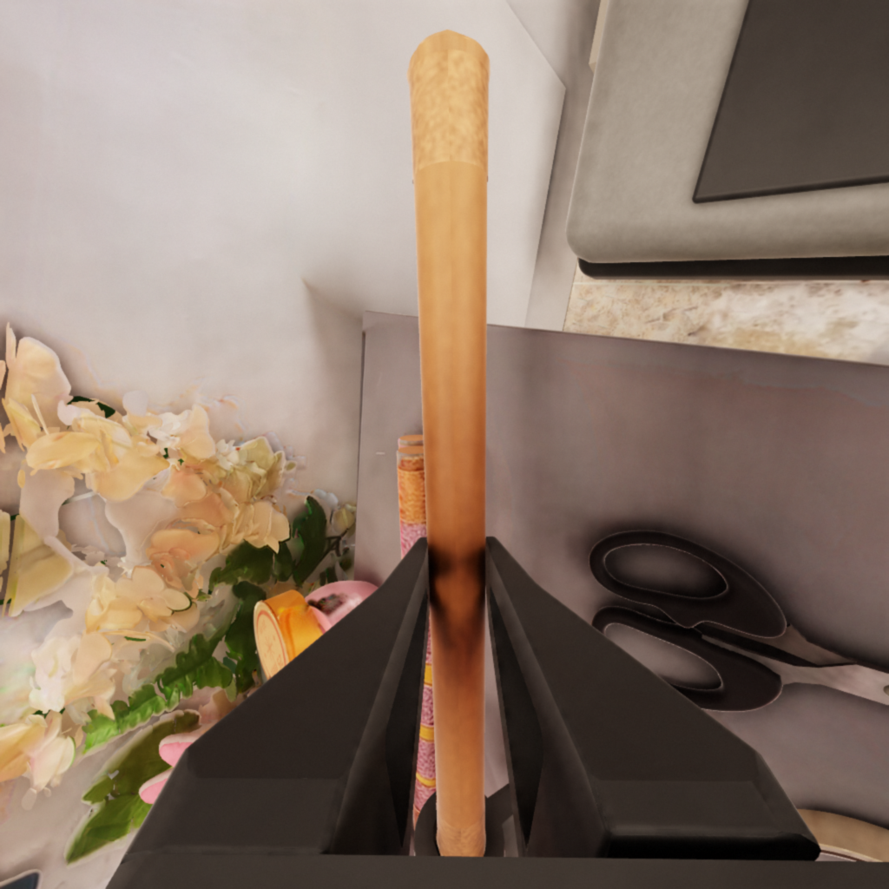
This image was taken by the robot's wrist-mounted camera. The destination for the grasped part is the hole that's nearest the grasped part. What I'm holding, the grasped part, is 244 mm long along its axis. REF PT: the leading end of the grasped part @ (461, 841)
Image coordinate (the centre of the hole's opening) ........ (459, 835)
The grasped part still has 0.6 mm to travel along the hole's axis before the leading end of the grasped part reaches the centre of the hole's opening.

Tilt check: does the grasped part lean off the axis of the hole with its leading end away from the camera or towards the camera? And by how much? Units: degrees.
0.8 degrees away
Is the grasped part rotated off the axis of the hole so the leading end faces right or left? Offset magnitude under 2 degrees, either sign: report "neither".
neither
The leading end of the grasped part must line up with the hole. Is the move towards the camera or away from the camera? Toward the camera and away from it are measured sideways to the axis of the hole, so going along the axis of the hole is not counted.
Away
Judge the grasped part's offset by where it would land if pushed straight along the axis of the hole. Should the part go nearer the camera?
No
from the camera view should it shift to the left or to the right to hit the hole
to the left
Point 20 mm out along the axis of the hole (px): (458, 796)
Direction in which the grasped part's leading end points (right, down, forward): [0.02, 0.97, 0.23]
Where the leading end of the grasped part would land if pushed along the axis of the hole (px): (461, 842)
